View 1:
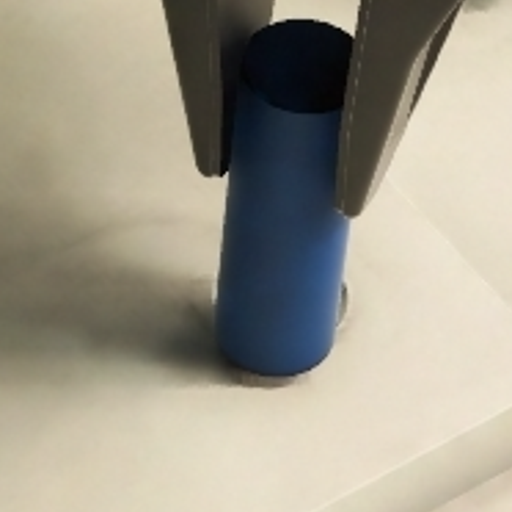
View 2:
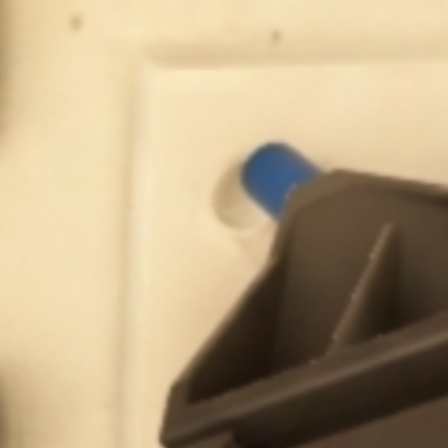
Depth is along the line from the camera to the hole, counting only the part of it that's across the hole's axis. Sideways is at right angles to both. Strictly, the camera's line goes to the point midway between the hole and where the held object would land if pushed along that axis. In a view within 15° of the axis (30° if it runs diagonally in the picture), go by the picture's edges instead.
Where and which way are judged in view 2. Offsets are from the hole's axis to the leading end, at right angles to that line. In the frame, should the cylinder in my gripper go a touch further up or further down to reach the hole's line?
down
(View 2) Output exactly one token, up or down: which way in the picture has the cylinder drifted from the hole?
up
